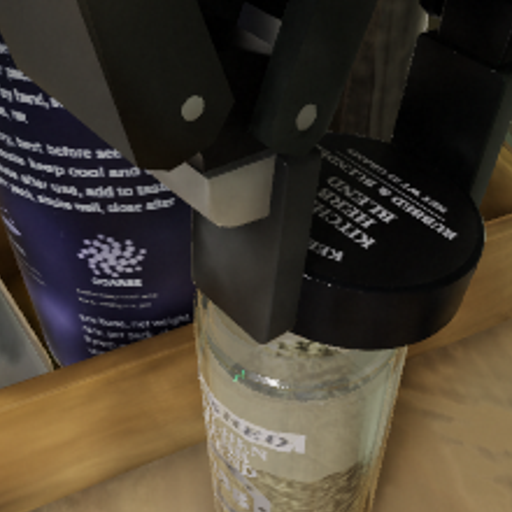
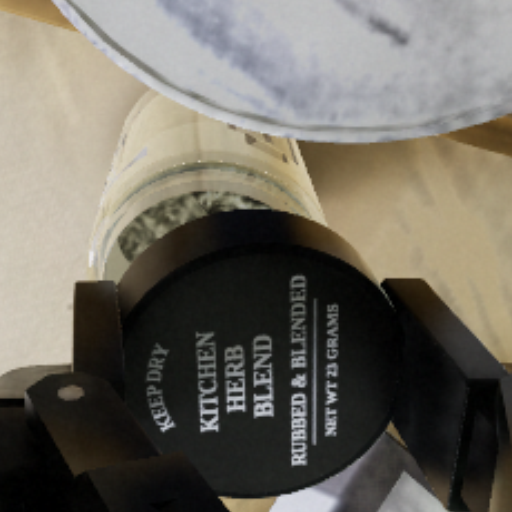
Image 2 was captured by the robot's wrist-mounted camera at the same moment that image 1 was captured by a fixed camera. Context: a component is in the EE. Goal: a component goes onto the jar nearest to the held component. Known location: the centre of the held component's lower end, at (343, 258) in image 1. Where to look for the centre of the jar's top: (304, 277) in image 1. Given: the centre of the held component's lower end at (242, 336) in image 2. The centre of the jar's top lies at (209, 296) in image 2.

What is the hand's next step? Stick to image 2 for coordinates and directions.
Swing the component's rear end 7° left and 4° toward the camera, pivoting on its leading end. Move the component 5 mm left and 6 mm toward the camera. Then slide it straight on.
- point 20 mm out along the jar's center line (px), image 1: (308, 201)
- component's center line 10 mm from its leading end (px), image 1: (354, 219)
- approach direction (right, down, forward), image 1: [-0.02, 0.68, 0.73]
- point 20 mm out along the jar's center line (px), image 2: (210, 347)
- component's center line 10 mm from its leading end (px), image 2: (252, 367)
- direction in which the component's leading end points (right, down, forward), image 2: [0.02, -0.39, 0.92]
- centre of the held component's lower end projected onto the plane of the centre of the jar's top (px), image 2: (241, 323)
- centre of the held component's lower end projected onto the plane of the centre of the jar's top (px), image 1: (341, 277)
